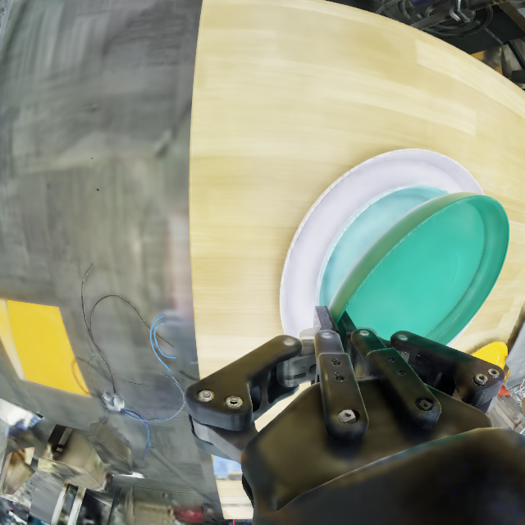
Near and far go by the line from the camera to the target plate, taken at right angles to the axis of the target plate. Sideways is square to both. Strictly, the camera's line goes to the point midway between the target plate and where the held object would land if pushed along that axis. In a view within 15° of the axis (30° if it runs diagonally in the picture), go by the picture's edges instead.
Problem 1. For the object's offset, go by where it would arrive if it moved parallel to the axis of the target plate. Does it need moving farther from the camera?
Yes.
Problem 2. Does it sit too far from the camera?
No.
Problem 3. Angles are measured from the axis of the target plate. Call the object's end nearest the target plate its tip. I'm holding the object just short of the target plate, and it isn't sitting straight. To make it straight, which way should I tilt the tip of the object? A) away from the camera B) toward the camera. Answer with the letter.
A
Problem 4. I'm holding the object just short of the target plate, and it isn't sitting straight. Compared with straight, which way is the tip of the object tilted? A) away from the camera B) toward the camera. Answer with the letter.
B
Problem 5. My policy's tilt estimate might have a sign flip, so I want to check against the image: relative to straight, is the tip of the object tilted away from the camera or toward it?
The tip is tilted toward the camera.
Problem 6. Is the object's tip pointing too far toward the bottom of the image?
No
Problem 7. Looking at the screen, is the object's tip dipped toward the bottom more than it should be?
No
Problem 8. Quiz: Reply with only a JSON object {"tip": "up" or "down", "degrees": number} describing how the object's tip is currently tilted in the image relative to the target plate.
{"tip": "up", "degrees": 7}
